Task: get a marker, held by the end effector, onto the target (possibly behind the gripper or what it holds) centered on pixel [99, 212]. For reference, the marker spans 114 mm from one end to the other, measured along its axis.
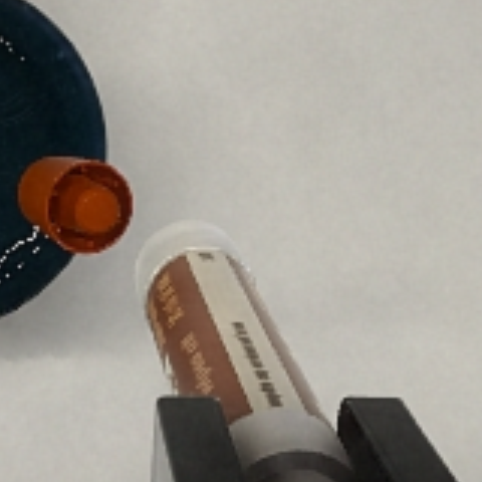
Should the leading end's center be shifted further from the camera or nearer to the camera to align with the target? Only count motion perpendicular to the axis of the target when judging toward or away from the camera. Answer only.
Nearer
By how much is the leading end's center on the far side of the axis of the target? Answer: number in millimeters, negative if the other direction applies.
3.5
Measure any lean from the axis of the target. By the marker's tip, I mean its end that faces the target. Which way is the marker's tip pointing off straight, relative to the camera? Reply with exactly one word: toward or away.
away
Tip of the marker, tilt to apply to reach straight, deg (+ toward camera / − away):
13°
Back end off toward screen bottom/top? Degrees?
Toward screen bottom, 12°
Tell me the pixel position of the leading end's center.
(187, 271)
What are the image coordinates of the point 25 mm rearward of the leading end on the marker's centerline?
(208, 320)
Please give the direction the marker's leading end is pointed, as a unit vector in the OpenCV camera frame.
[-0.02, -0.39, 0.92]
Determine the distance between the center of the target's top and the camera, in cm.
27.9 cm
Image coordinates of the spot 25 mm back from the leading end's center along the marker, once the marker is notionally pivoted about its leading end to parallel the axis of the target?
(255, 300)
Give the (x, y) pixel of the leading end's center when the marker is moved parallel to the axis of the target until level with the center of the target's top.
(107, 237)
